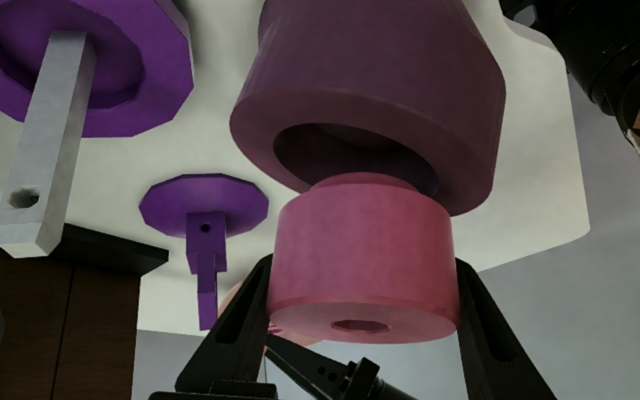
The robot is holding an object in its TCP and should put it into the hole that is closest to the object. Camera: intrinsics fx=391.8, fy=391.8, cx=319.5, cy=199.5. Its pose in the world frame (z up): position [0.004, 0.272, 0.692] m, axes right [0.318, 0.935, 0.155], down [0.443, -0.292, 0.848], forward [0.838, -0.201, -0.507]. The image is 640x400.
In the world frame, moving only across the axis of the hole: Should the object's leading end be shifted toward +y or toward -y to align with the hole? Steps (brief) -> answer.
Move to the right ≈ -8.6 mm, along [0.35, 0.84, 0.42]
Move further from the camera ≈ -7.3 mm, along [0.93, -0.30, -0.20]
y: -8.6 × 0.84 + -7.3 × -0.3 = -5.0 mm
Answer: -y

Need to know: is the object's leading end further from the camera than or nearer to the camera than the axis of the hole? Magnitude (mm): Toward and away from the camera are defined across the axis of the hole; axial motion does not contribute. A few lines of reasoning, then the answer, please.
Leading end at x=363, y=203, hole at x=352, y=171
Gap along the axis ≈ 11.3 mm
Pushed straight in, it lands at x=369, y=181
Its miss has a component of 6.3 px further from the camera
Scale that way ≈ 0.86 px/mm
Offset = 6.3 / 0.86 = 7.3 mm
Answer: further, 7.3 mm

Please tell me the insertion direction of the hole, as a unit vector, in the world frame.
[-0.04, 0.46, -0.89]

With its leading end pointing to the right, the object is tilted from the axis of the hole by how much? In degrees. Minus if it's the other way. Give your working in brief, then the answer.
Leading end at x=363, y=203
50 mm back along its center line: x=360, y=311
If it were straight, that would be at x=334, y=310
The difference has a component of 24.8 px to the right
At about 2.44 px/mm, that's 24.8 / 2.44 = 10.2 mm
Its rear end leans asin(10.2 / 50) = 12° that way, so its leading end points to the left
Answer: -12

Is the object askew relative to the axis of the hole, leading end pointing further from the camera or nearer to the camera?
further

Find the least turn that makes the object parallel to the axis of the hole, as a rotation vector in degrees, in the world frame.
[15, 5, 2]

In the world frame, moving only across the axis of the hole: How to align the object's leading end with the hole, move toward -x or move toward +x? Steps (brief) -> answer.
Move to the right ≈ -8.6 mm, along [0.35, 0.84, 0.42]
Move further from the camera ≈ -7.3 mm, along [0.93, -0.30, -0.20]
x: -8.6 × 0.35 + -7.3 × 0.93 = -9.8 mm
Answer: -x

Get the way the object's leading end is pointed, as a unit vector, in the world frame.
[0.05, 0.22, -0.97]

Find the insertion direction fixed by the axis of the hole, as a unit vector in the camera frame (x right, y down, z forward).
[0.28, -0.90, 0.32]

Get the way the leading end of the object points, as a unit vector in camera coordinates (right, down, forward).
[0.07, -0.87, 0.49]

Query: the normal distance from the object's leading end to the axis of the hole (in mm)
11.3 mm
